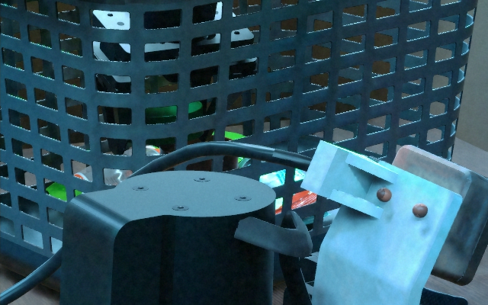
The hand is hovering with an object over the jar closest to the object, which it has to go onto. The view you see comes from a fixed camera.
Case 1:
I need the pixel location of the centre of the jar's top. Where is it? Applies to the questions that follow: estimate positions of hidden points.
(198, 145)

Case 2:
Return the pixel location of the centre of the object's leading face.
(159, 133)

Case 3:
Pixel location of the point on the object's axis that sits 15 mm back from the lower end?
(158, 113)

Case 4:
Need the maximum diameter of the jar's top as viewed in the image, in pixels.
79 px

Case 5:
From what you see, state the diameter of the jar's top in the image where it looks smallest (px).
22 px

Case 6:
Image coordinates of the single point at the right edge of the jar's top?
(238, 144)

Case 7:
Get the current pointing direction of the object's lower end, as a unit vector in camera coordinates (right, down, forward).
[0.02, 0.96, 0.27]

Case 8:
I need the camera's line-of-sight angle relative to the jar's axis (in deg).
73 degrees

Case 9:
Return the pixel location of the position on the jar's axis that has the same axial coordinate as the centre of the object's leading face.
(198, 127)

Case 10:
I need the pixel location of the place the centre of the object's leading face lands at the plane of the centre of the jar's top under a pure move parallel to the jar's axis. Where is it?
(159, 150)

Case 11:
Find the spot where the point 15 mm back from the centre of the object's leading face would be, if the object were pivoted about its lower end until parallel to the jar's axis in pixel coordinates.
(159, 113)

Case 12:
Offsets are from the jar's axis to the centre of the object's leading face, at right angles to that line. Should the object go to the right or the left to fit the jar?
It should go to the right.

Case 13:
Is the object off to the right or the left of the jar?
It's off to the left.

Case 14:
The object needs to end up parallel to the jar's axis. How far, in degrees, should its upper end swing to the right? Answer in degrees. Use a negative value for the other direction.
1

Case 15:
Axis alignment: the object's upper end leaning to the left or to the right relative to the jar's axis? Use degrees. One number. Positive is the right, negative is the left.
-1

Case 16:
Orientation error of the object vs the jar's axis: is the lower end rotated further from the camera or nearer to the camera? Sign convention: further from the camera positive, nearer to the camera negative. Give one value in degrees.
-1

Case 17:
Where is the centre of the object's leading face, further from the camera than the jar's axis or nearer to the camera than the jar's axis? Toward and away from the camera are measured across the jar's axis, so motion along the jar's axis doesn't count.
nearer
